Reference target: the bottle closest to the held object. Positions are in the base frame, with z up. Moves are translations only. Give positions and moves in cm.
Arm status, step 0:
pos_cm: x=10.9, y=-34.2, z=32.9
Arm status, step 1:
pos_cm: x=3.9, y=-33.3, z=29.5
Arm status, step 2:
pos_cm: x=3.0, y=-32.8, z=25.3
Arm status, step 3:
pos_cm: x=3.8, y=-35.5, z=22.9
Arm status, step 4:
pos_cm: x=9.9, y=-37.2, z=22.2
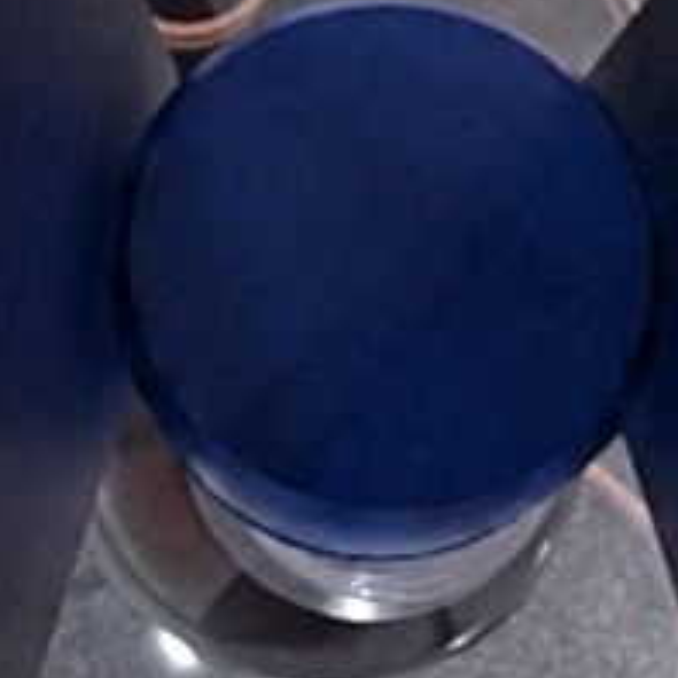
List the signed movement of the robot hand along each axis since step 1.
x=6.0, y=-3.9, z=-7.3
